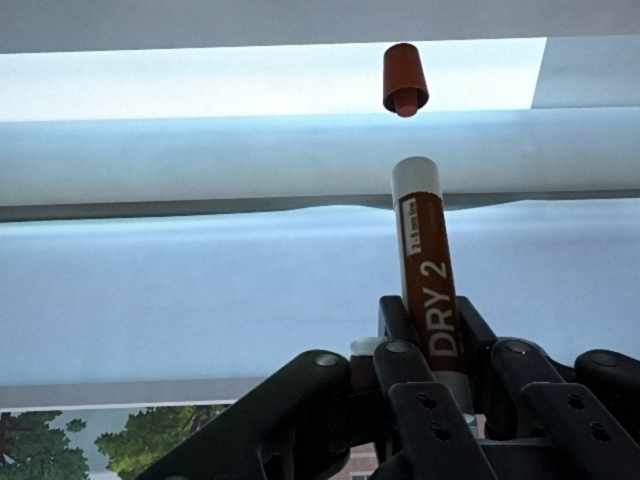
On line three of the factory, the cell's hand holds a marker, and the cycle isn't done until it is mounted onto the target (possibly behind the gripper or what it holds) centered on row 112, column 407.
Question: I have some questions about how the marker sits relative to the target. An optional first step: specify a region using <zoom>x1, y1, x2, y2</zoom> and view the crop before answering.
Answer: <zoom>300, 20, 540, 260</zoom>
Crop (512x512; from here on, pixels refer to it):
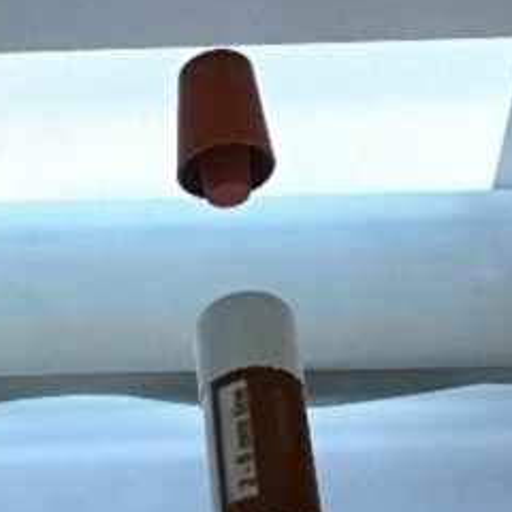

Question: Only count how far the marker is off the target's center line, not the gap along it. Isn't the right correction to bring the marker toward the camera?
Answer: No

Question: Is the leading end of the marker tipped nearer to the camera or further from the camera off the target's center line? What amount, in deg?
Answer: 14° further

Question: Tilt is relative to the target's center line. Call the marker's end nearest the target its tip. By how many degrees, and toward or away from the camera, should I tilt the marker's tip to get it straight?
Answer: 14 degrees, toward the camera.

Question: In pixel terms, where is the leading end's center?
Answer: (243, 323)

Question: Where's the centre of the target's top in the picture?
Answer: (228, 196)

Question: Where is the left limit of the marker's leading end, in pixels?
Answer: (193, 330)

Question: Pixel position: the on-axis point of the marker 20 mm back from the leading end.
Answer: (254, 413)

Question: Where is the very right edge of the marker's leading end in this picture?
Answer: (294, 315)

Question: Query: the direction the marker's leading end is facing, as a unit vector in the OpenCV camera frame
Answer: [0.01, -0.83, 0.55]

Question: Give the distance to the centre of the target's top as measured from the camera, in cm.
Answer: 20.9 cm

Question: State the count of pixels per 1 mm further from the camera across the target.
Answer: 3.0

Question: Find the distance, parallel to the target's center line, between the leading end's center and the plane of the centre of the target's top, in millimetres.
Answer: 28.8 mm

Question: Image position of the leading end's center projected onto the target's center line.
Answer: (244, 332)

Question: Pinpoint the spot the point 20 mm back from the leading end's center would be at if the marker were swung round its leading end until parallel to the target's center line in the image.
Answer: (255, 427)

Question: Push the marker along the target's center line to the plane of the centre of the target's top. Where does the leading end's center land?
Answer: (227, 185)
